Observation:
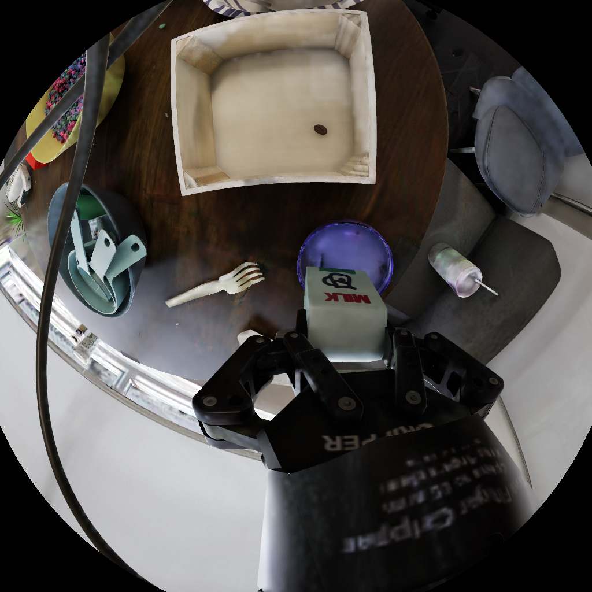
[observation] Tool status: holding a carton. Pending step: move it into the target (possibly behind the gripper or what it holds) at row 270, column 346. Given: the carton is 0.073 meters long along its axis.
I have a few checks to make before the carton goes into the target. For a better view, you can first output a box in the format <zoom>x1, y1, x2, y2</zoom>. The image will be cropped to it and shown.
<zoom>240, 180, 460, 400</zoom>
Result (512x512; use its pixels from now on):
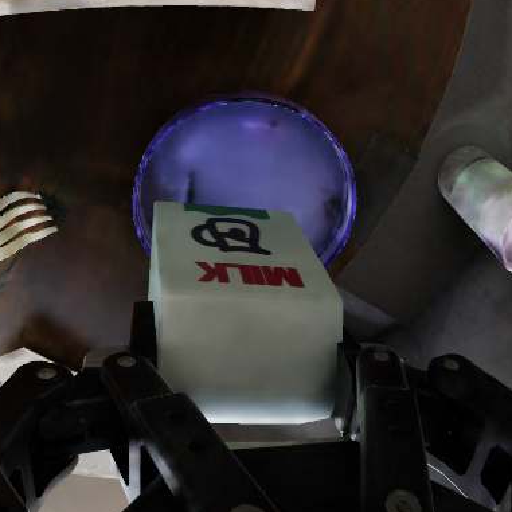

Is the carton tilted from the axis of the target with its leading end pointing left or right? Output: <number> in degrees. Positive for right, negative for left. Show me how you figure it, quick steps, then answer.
Leading end at [217, 264]
50 mm back along its center line: [235, 353]
If it were straight, that would be at [224, 357]
The difference has a component of 11.0 px right
At about 3.33 px/mm, that's 11.0 / 3.33 = 3.3 mm
Its tail end leans asin(3.3 / 50) = 4° that way, so its leading end points left
Answer: -4

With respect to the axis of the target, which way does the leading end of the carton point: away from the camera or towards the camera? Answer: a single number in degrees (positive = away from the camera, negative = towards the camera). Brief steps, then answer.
If it were straight, the carton would be seen about 34° from end-on
It's seen about 33° from end-on
Its tail end leans 34 - 33 = 1° towards the camera, so its leading end points away from the camera
Answer: 1

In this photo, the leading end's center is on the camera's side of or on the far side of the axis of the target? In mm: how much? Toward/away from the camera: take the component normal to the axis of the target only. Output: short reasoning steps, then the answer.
Leading end at [217, 264], target at [247, 210]
Gap along the axis ≈ 26.0 mm
Pushed straight in, it lands at [213, 230]
Its miss has a component of 14.3 px away from the camera
Scale that way ≈ 2.11 px/mm
Offset = 14.3 / 2.11 = 6.8 mm
Answer: Far side, 6.8 mm

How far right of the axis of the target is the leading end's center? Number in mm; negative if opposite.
-15.1

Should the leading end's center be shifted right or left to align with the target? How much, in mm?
Right, 15.1 mm

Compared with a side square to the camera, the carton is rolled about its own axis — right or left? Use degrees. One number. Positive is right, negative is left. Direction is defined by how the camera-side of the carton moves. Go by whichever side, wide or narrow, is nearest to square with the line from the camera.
19
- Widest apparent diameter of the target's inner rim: 217 px
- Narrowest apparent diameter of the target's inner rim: 195 px
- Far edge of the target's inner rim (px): [258, 298]
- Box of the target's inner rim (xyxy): [137, 102, 353, 299]
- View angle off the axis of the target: 29°
